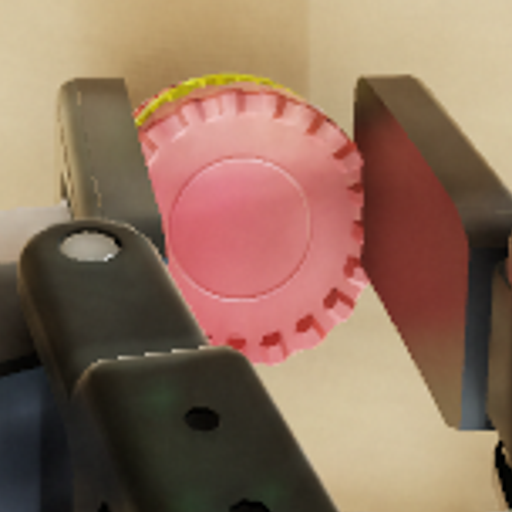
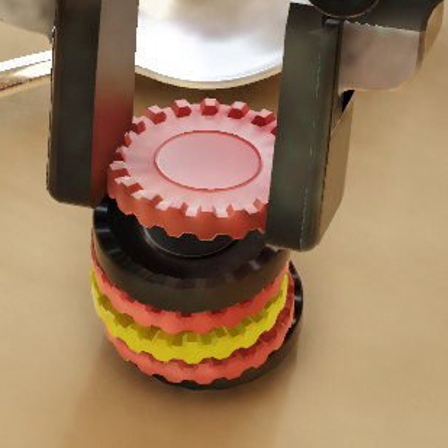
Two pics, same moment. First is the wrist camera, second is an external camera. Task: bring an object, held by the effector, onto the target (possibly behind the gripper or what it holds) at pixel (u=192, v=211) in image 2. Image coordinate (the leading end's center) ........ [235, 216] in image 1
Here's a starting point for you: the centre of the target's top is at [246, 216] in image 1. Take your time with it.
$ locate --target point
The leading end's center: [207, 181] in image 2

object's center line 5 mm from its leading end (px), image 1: [243, 231]
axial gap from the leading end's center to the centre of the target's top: 8.6 mm
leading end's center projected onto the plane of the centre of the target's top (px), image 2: [208, 217]
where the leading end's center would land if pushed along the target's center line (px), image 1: [223, 212]

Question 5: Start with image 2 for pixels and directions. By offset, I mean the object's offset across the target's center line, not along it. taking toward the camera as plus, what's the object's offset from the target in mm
+1.4 mm

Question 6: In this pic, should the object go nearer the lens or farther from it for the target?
Farther

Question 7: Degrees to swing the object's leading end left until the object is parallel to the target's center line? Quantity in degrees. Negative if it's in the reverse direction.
-3.5

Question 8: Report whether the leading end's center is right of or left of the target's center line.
right

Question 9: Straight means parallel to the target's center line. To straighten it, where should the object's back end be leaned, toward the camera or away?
It should be leaned toward the camera.

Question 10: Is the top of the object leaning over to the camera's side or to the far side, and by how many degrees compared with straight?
To the far side, 14.3 degrees.
